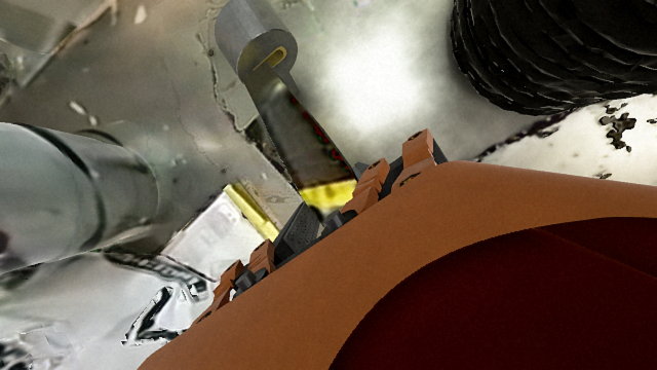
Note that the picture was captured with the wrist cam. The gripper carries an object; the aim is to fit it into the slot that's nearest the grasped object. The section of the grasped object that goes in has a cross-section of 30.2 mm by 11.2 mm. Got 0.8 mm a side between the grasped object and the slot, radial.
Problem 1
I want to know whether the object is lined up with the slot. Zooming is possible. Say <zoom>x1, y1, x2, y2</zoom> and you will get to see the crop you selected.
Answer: <zoom>150, 0, 340, 190</zoom>
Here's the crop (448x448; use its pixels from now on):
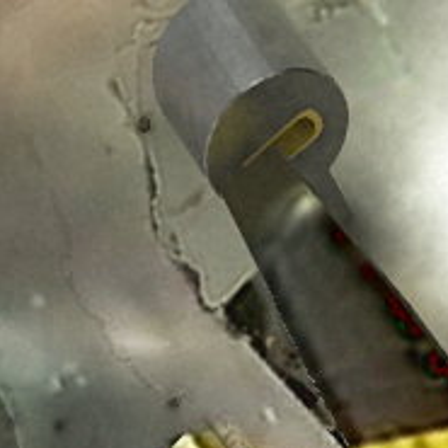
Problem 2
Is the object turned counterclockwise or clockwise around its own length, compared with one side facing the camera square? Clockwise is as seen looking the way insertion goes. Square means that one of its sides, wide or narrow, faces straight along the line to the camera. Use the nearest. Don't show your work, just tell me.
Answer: counterclockwise
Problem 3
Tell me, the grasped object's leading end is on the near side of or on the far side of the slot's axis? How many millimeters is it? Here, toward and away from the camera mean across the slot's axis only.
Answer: 14.6 mm to the near side
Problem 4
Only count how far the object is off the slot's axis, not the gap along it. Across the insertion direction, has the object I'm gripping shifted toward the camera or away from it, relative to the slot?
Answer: It has shifted toward the camera.
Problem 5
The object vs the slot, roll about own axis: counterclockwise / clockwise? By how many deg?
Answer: 0 degrees
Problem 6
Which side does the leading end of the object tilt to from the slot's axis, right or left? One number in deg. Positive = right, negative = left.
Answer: +1
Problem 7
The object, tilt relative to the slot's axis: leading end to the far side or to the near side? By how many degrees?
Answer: 6 degrees to the far side
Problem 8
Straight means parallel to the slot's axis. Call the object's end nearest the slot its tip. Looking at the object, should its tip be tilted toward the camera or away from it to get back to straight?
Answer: toward
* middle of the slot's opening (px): (281, 149)
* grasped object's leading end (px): (252, 174)
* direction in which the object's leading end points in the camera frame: [-0.54, -0.83, 0.13]
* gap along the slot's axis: 12.0 mm
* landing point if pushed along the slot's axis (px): (235, 147)
